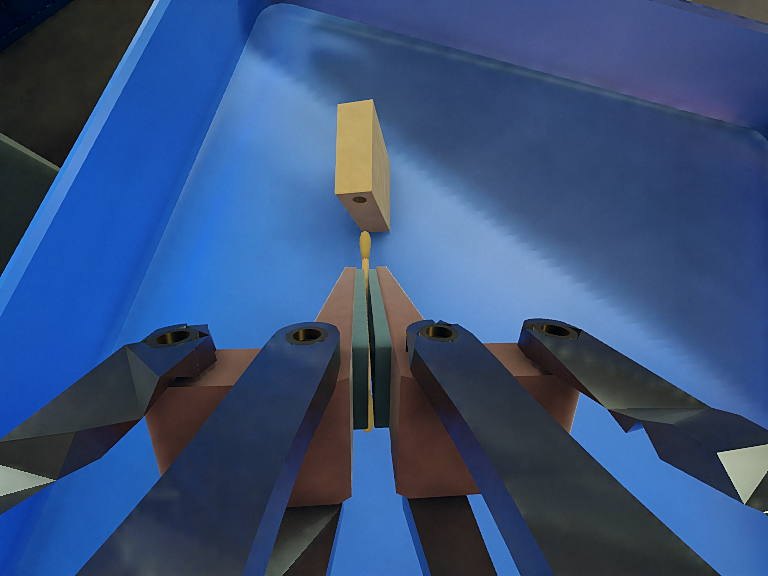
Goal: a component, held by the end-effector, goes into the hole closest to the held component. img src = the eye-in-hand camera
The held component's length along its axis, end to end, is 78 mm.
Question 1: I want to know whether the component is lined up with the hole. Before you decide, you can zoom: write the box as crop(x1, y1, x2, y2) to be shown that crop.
crop(300, 150, 440, 290)
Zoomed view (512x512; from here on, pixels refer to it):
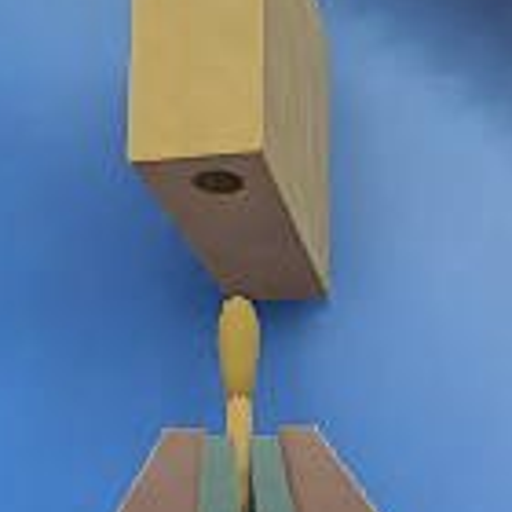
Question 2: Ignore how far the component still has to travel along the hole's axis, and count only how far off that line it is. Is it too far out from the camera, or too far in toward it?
Too far out from the camera, 3.9 mm.
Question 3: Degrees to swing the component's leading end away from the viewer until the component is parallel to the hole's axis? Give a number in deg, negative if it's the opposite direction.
-11.2
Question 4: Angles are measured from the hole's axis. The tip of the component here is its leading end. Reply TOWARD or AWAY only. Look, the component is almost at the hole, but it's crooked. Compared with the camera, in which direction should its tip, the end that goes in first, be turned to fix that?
TOWARD
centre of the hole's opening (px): (218, 182)
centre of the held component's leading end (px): (238, 299)
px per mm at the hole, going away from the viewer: 4.0
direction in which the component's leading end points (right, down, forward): [-0.03, -0.94, 0.35]
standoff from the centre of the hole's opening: 12.7 mm
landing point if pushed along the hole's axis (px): (239, 198)
